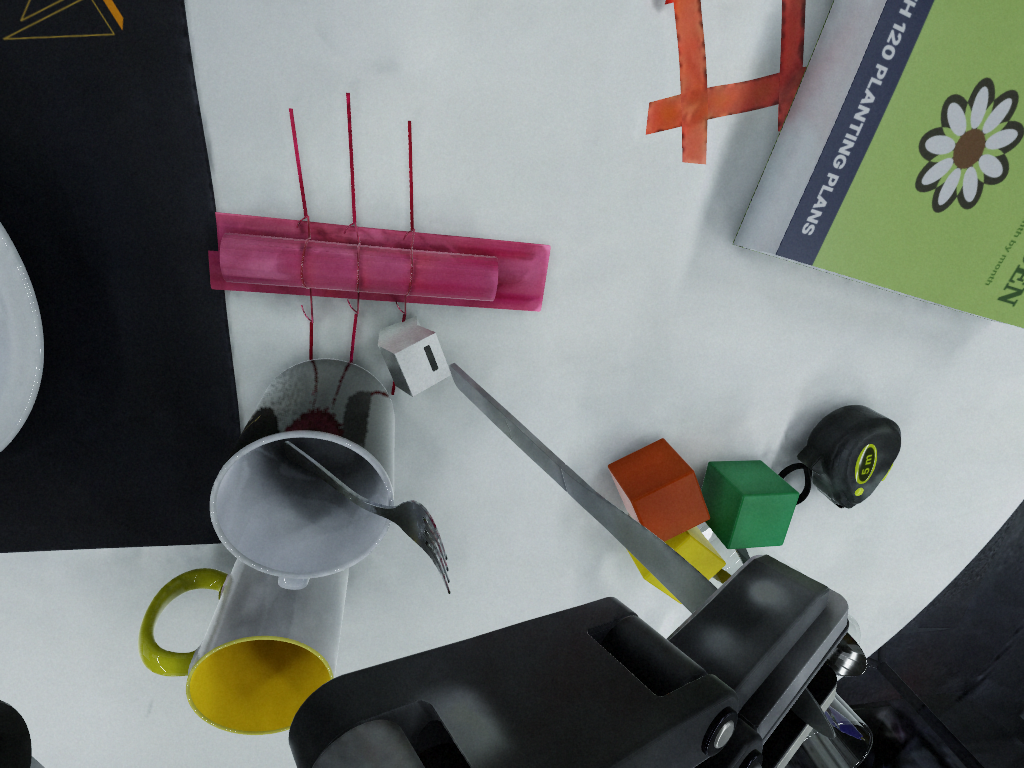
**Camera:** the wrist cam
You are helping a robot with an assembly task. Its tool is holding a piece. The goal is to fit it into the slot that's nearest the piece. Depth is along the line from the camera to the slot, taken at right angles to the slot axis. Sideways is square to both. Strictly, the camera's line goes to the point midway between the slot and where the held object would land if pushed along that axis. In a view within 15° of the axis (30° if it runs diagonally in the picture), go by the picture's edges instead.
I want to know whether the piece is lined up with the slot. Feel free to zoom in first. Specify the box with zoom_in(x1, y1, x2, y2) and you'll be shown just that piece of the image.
zoom_in(390, 290, 540, 440)
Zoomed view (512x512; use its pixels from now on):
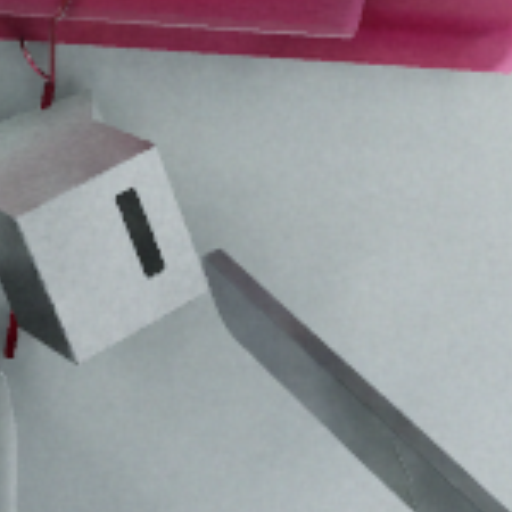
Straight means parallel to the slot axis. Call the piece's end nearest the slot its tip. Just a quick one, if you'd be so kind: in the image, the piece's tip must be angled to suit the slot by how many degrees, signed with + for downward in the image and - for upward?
+7°
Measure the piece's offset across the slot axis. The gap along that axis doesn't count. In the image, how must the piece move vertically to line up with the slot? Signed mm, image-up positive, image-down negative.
+2 mm
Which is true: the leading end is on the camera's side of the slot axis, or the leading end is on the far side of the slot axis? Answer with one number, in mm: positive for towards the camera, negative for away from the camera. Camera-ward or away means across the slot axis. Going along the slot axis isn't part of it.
1
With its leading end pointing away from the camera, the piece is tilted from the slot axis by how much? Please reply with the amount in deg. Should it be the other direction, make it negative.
5
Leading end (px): (218, 285)
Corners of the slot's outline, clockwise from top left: (113, 196), (134, 185), (167, 269), (146, 280)
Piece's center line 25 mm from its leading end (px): (279, 341)
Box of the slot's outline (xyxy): [113, 185, 167, 280]
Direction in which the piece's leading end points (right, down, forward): [-0.44, -0.34, 0.83]
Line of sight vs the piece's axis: 28°
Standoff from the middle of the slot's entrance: 31 mm
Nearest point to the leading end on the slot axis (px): (229, 276)
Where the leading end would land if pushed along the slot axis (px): (131, 241)
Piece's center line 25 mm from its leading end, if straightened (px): (301, 327)
